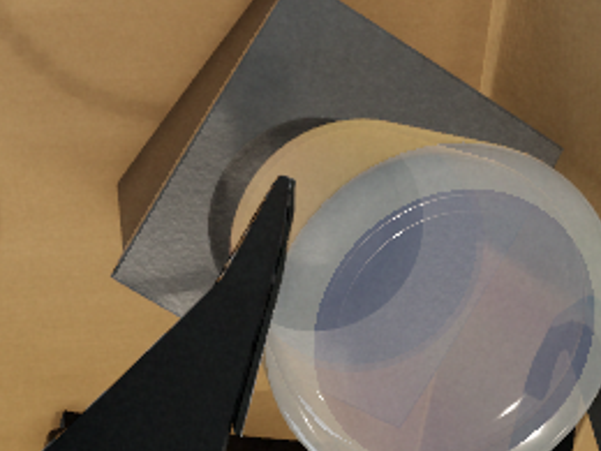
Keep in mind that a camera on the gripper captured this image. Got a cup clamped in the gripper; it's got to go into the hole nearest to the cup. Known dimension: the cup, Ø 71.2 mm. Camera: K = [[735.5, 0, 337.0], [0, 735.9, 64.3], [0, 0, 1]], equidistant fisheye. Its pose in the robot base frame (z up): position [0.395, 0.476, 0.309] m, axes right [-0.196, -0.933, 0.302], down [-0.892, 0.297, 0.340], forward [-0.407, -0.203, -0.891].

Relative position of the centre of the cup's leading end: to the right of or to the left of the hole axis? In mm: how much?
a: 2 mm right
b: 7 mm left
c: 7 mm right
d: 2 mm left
a

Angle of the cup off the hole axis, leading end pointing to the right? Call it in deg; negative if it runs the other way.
1

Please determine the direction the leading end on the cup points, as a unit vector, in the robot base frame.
[-0.41, -0.01, -0.91]

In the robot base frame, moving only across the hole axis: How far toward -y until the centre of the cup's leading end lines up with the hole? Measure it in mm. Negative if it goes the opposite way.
-3

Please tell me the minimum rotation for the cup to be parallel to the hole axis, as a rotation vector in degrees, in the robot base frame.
[1, 0, 0]

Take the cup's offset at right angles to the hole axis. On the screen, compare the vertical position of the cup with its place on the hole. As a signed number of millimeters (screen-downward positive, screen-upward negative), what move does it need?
+3 mm

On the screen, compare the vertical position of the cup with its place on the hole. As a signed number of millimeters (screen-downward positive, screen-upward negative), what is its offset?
-3 mm

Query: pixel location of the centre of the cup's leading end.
(361, 249)

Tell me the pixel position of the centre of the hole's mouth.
(318, 226)

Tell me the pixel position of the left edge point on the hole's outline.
(207, 228)

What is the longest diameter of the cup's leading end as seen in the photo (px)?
259 px

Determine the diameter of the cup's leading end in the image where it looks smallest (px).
246 px

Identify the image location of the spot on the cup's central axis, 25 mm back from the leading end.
(384, 269)

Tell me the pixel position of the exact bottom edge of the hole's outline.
(318, 331)

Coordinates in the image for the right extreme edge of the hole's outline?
(423, 222)

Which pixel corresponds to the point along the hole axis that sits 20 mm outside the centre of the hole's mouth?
(328, 236)

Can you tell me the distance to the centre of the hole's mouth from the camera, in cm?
25.7 cm

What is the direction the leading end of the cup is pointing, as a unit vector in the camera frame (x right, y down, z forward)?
[-0.18, 0.06, 0.98]

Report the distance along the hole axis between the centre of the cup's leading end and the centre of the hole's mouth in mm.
Hard to tell from nearly end-on: about 38 to 65 mm. A look from the side would help.

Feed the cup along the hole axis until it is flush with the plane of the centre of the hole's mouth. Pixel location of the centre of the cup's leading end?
(324, 219)

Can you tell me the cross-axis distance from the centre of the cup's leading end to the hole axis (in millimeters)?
3 mm
